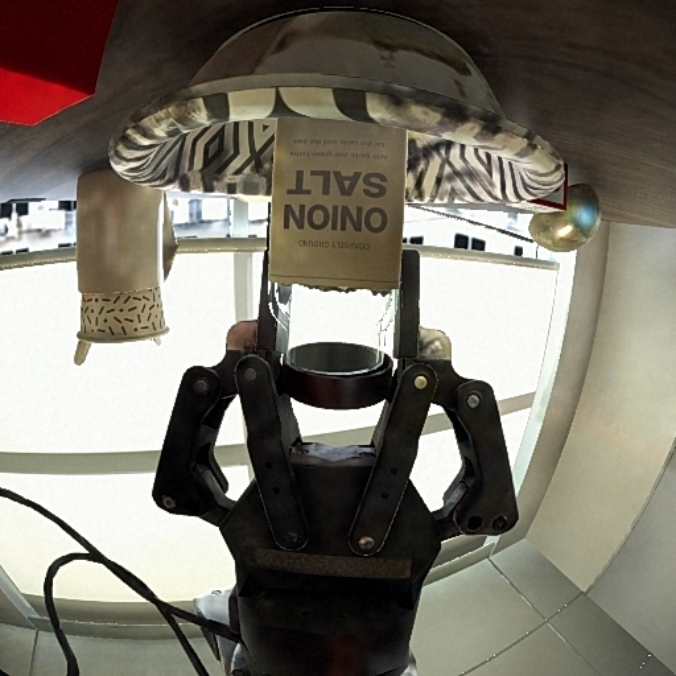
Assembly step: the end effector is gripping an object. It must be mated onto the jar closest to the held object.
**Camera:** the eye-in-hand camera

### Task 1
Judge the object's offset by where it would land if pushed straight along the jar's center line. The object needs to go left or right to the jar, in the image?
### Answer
Left

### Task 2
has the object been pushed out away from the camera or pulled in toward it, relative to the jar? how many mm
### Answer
pushed out away from the camera, 5 mm
